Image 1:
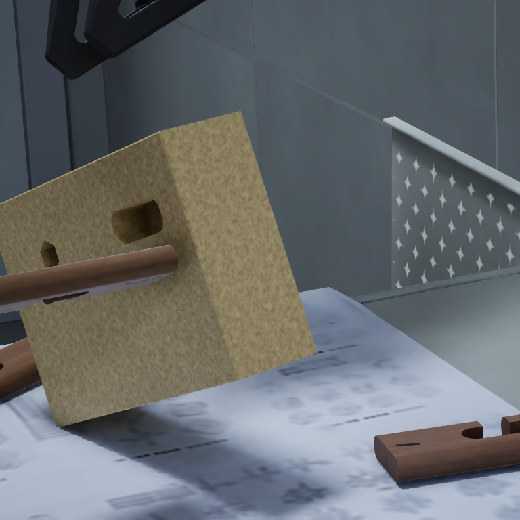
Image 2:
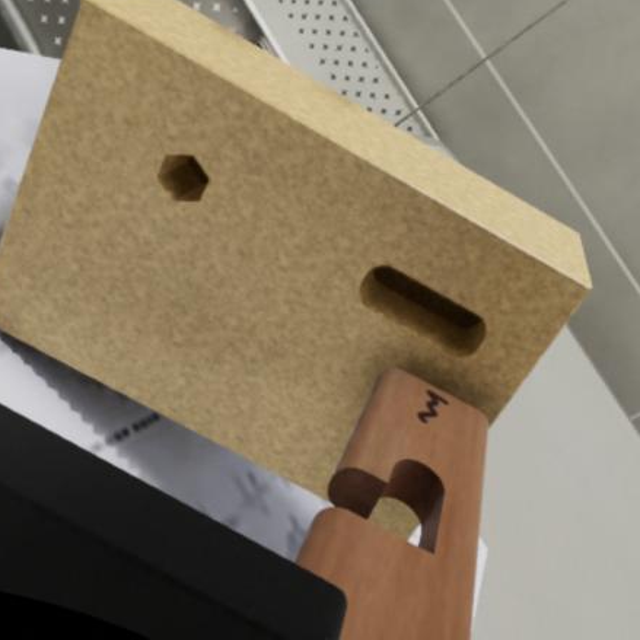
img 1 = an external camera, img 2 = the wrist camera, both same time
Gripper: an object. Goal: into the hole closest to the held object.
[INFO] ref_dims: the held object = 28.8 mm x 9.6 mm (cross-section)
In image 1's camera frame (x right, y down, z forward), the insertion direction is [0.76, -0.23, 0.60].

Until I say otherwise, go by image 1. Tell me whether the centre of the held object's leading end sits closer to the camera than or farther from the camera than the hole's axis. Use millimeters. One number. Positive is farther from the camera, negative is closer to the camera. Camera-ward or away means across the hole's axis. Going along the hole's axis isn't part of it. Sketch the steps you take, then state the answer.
Image 1: leading end at (156, 265), hole at (136, 221)
Image 2: leading end at (431, 406), hole at (422, 312)
Let g be the gap along the axis, d the offset away from image 1's camera, and s the offset downward in image 1
s ≈ 16.6 mm
In image 1 it looks -2.6 mm out along the axis: 0.83 g + 0.56 d - 0.01 s = -2.6
In image 2 it looks 8.6 mm across the axis (right is positive): -0.96 d - 0.27 s = 8.6
Solving: g = 6.3 mm, d = -13.6 mm
Final answer: -13.6
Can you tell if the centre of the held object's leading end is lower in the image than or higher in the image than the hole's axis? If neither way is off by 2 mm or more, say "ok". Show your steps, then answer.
Leading end at (156, 265), hole at (136, 221)
Gap along the axis ≈ 6.3 mm
Pushed straight in, it lands at (170, 261)
Its miss has a component of 47.4 px down in the image
Scale that way ≈ 2.85 px/mm
Offset = 47.4 / 2.85 = 16.6 mm
Final answer: Lower
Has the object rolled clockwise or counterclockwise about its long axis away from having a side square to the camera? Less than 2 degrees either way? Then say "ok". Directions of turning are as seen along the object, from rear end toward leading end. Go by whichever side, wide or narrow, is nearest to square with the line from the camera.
Counterclockwise
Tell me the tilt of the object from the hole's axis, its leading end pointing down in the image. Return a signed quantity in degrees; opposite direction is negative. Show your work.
Leading end at (156, 265)
50 mm back along its center line: (30, 289)
If it were straight, that would be at (37, 300)
The difference has a component of 12.7 px up in the image
At about 3.01 px/mm, that's 12.7 / 3.01 = 4.2 mm
Its rear end leans asin(4.2 / 50) = 5° that way, so its leading end points down in the image
Final answer: 5
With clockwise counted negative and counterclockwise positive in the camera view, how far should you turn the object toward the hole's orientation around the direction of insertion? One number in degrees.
-3°
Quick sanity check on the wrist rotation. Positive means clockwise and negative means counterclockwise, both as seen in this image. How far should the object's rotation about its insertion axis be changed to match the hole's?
3°
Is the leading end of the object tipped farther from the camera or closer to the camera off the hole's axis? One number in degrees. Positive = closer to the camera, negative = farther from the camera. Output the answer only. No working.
3
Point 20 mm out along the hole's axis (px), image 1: (90, 234)
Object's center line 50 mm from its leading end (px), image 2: (391, 562)
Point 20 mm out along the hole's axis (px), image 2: (408, 356)
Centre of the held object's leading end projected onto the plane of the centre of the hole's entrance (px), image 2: (434, 391)
